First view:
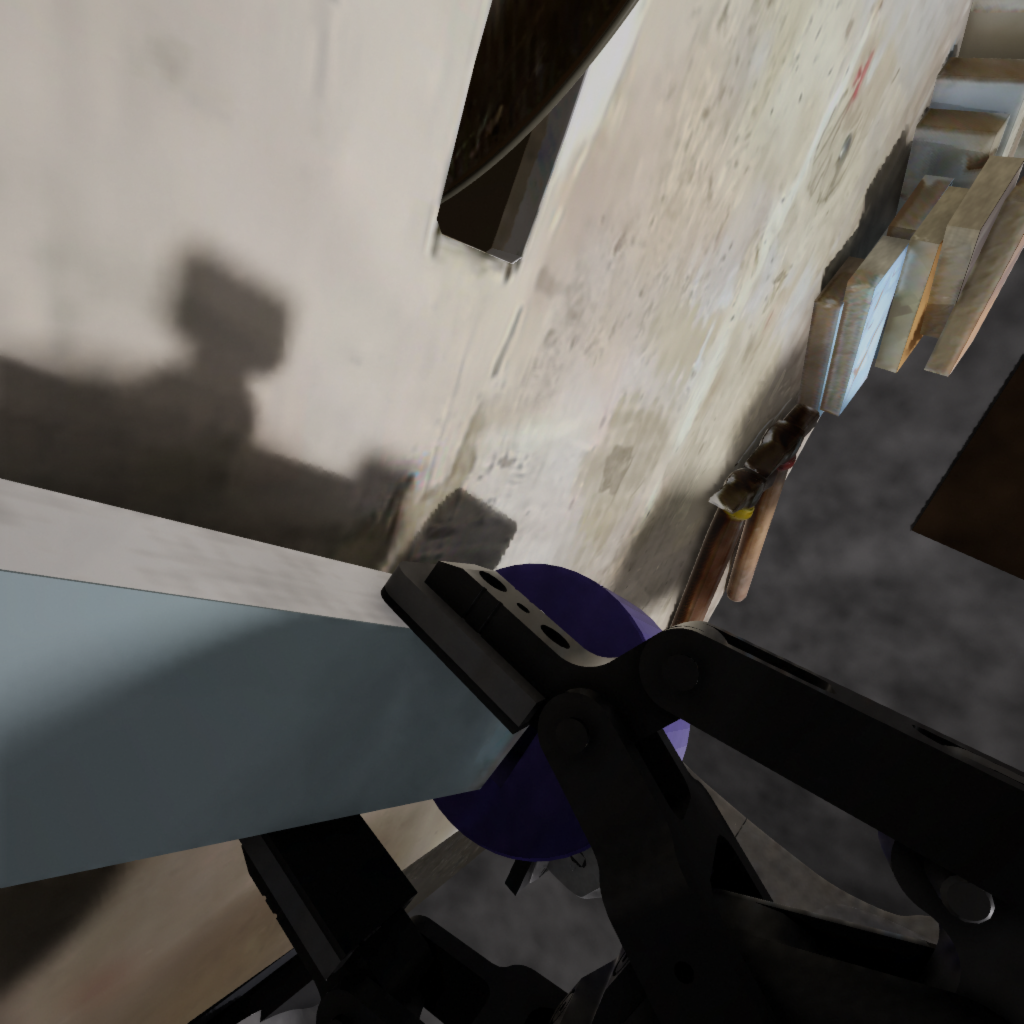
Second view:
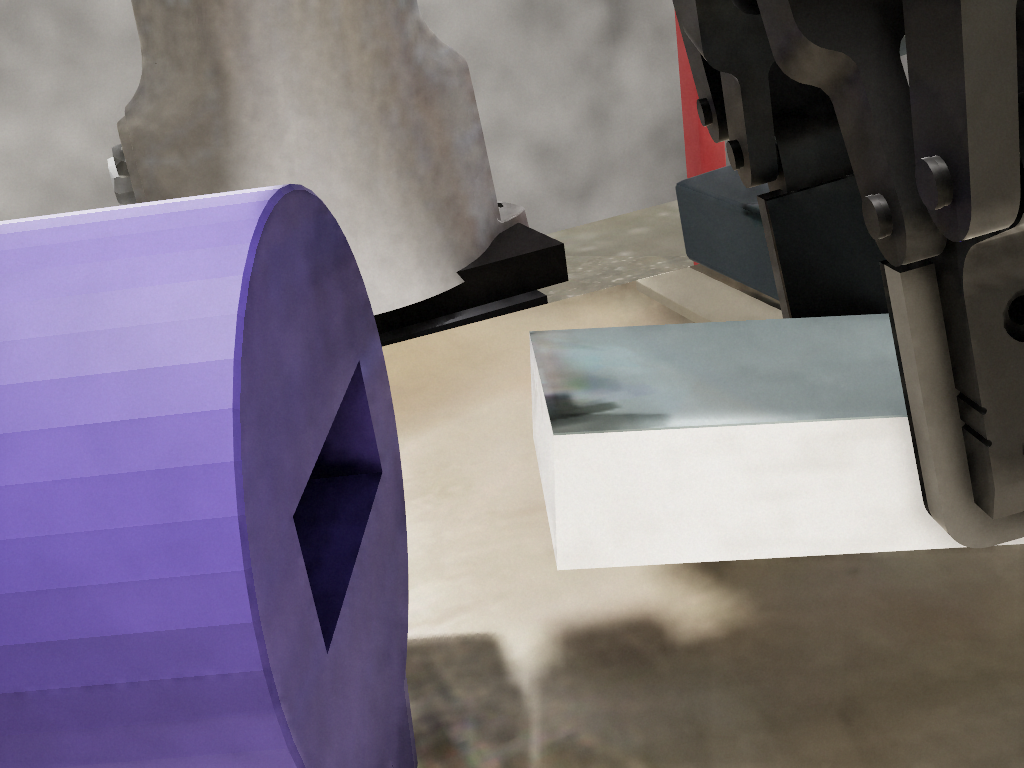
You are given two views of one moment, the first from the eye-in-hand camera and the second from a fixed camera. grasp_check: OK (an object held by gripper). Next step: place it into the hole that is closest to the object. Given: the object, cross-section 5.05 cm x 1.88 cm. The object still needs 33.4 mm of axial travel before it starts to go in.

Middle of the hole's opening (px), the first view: (520, 700)
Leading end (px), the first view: (511, 698)
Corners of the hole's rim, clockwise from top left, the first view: (539, 616), (588, 655), (500, 788), (456, 742)
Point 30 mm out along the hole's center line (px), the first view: (477, 699)
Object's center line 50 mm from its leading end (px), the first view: (382, 698)
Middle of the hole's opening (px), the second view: (345, 490)
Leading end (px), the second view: (541, 435)
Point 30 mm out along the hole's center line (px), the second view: (529, 471)
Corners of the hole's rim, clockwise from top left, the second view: (359, 360), (382, 472), (327, 654), (292, 516)
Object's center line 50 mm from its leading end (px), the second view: (874, 417)
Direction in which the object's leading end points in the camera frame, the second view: [-1.00, 0.05, -0.03]
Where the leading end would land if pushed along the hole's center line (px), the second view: (322, 458)
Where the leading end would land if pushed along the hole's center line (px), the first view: (555, 699)
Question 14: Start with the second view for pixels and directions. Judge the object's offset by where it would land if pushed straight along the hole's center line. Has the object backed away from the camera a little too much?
No
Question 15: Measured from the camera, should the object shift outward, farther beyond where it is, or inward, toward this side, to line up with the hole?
Outward
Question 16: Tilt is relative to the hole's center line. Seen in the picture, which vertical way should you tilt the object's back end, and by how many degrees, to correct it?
Up, 2.9°
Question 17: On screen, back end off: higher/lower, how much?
Lower, 2.9°
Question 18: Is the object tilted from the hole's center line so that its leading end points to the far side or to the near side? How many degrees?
Near side, 7.1 degrees
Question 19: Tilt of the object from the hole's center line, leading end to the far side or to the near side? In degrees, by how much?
Near side, 7.1 degrees
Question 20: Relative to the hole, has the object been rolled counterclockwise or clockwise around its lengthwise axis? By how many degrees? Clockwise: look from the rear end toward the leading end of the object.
Clockwise, 6.3 degrees
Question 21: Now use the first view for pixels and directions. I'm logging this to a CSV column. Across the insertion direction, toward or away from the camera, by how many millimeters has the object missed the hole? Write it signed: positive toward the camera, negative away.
13.2
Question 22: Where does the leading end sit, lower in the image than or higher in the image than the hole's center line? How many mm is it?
Higher, 0.4 mm
